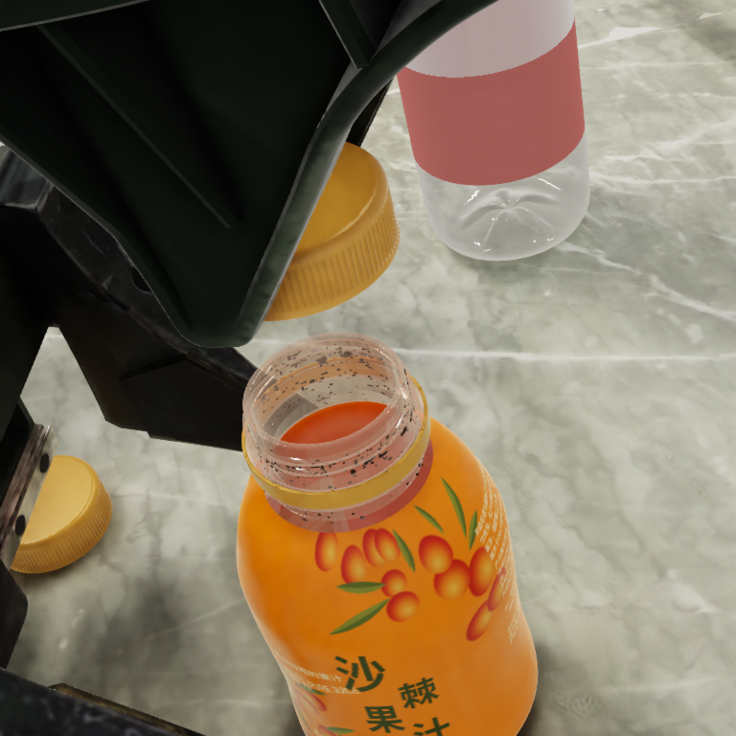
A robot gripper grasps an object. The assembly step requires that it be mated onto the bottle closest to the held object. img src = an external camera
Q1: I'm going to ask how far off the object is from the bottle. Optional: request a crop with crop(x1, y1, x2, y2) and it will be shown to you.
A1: crop(170, 110, 550, 490)
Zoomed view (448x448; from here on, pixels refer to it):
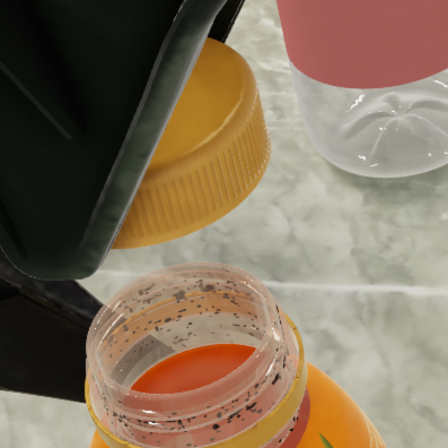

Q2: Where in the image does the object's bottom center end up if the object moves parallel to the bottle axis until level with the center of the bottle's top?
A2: (194, 319)

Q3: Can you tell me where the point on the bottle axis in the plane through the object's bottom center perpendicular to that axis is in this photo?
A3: (131, 174)

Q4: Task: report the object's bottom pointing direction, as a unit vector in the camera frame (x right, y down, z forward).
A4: [0.19, 0.72, 0.66]

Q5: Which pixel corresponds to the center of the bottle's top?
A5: (180, 327)

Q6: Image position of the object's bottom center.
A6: (147, 166)

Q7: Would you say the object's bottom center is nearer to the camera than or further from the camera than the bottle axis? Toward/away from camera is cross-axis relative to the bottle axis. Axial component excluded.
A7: further

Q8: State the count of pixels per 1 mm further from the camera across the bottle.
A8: 3.8
